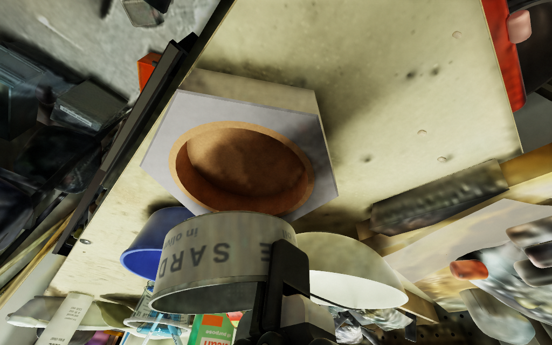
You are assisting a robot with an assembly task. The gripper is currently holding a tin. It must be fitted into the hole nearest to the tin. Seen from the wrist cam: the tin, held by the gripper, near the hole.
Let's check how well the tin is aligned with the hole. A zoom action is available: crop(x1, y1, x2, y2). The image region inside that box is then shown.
crop(110, 50, 400, 340)
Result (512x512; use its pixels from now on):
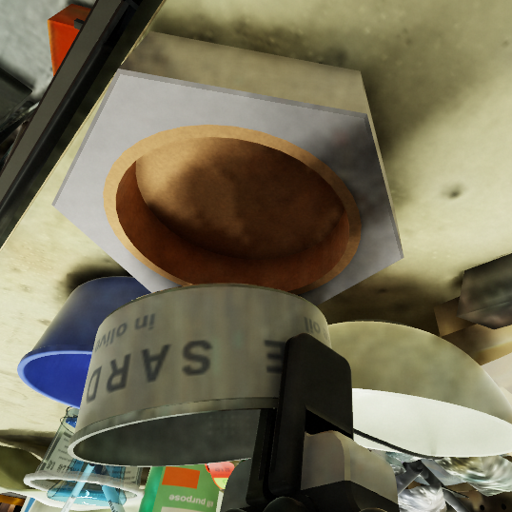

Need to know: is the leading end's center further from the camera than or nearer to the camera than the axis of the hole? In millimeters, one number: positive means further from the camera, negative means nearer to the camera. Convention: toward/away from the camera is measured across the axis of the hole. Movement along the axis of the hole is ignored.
30

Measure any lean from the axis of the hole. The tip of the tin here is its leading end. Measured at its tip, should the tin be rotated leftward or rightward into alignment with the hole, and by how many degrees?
Rightward, 10°

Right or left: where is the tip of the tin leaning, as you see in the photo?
left

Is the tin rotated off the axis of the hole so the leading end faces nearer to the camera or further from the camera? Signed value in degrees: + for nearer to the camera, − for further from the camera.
2

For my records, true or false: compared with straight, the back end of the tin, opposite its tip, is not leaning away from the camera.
False

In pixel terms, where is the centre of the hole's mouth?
(234,233)

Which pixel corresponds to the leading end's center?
(218,335)

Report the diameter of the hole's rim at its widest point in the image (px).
236 px

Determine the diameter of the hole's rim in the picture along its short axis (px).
152 px

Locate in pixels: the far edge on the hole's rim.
(222,292)

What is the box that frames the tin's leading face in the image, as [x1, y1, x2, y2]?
[99, 281, 324, 371]

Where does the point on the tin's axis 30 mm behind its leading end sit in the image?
(217,425)

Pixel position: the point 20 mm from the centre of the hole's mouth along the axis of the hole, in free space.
(224,279)

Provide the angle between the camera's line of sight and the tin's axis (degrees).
68°

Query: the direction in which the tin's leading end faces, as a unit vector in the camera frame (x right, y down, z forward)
[-0.11, -0.77, 0.63]

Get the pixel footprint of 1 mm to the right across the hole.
2.8

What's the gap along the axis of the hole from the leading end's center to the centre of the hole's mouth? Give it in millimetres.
26 mm

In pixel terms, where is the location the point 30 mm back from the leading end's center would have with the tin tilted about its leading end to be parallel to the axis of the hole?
(200,424)

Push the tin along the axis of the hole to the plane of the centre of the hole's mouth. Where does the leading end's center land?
(230,278)

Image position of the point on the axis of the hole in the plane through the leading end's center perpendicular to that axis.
(221,294)
